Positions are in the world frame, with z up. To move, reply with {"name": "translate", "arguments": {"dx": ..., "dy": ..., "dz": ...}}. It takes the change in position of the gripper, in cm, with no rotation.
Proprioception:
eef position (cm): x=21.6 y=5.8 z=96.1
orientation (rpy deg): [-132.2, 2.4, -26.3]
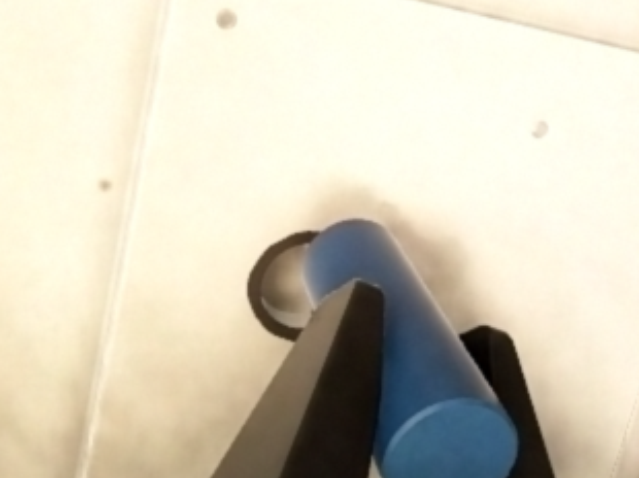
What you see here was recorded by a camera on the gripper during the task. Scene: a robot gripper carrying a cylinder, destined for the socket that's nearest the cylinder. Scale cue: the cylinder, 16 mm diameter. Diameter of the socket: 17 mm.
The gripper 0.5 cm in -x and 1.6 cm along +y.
{"name": "translate", "arguments": {"dx": -0.5, "dy": 1.6, "dz": 0.0}}
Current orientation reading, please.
[-132.2, 2.4, -26.3]
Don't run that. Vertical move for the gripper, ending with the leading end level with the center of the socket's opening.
{"name": "translate", "arguments": {"dx": 0.0, "dy": 0.0, "dz": -2.4}}
